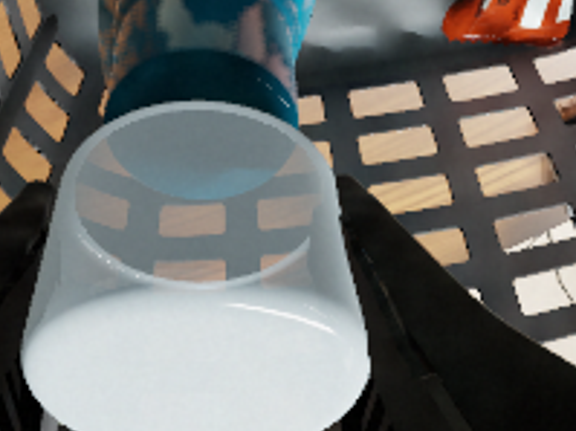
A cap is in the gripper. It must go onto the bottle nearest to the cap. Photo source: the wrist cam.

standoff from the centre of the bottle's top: 12 mm
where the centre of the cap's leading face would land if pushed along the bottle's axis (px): [201, 144]
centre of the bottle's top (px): [201, 135]
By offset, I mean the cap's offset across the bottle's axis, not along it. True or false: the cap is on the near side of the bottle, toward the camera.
False
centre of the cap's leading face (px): [198, 205]
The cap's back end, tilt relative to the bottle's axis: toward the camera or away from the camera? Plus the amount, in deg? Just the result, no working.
0.1 deg away
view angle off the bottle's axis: 39.3 deg
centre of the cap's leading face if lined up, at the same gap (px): [198, 196]
